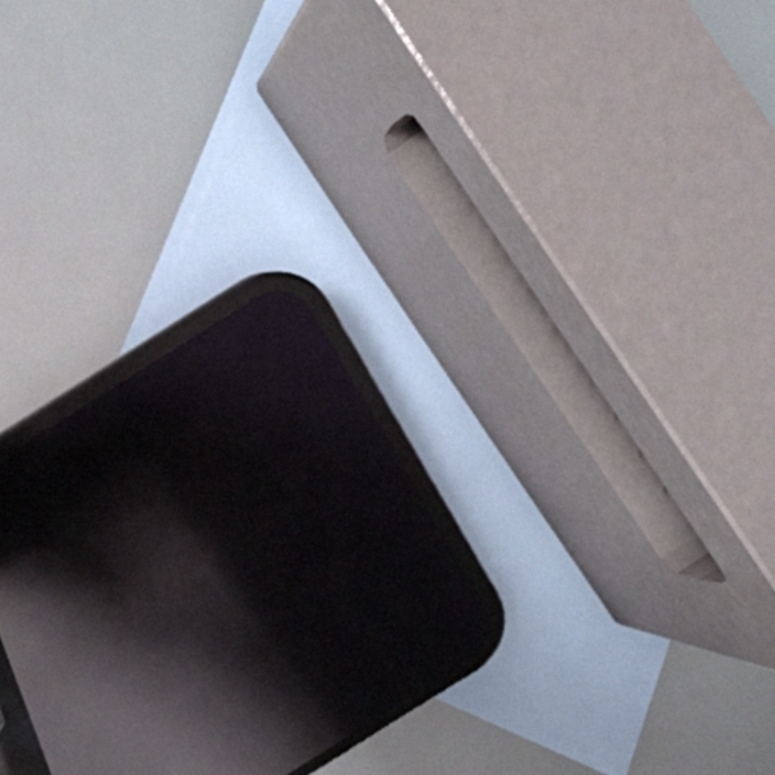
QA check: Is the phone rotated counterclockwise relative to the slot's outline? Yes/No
No
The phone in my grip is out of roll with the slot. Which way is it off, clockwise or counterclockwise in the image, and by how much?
Clockwise, by 6°.
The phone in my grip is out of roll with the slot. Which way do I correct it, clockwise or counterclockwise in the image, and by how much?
Counterclockwise, by 6°.
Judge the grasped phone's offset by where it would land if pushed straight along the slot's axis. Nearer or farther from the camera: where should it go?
nearer
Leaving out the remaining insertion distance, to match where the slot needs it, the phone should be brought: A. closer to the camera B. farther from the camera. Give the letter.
A
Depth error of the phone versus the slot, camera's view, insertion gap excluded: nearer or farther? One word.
farther
